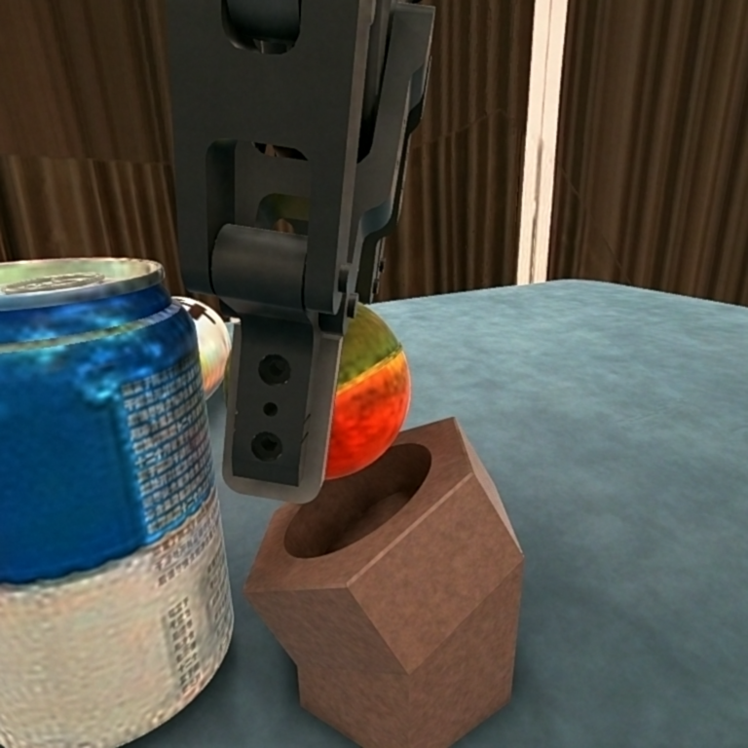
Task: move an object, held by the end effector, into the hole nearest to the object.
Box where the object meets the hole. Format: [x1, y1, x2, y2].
[200, 290, 510, 600]
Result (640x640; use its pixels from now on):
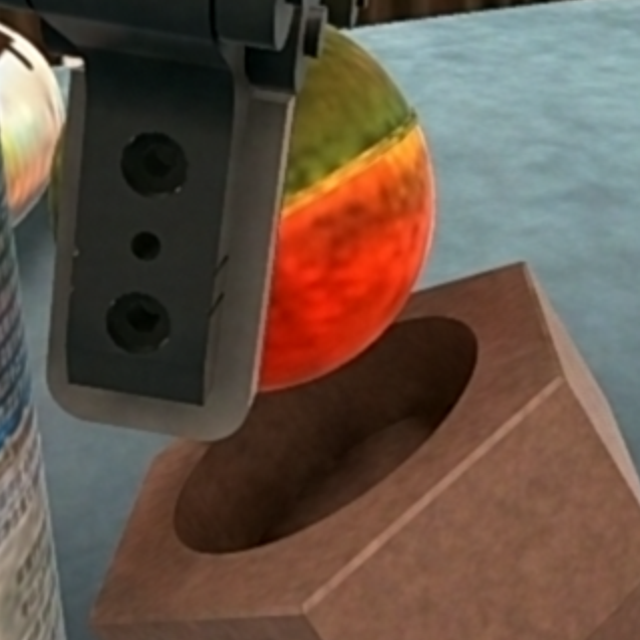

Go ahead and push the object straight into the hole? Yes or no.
No. Tilt the object's rear end 5.4 degrees to the left and 3.3 degrees toward the viewer, pivoting on its leading end. Shift the object 5.2 mm to the left and 3.5 mm toward the viewer. Then guide it straight in.
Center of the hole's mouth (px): (323, 423)
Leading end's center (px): (330, 361)
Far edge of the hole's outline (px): (293, 372)
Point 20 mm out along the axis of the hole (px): (241, 299)
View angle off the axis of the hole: 67.5 degrees
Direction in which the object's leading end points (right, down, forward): [0.44, 0.88, 0.15]
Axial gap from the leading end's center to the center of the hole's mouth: 5.2 mm
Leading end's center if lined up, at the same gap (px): (302, 391)
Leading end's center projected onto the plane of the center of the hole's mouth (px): (350, 392)
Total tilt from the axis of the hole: 6.3 degrees
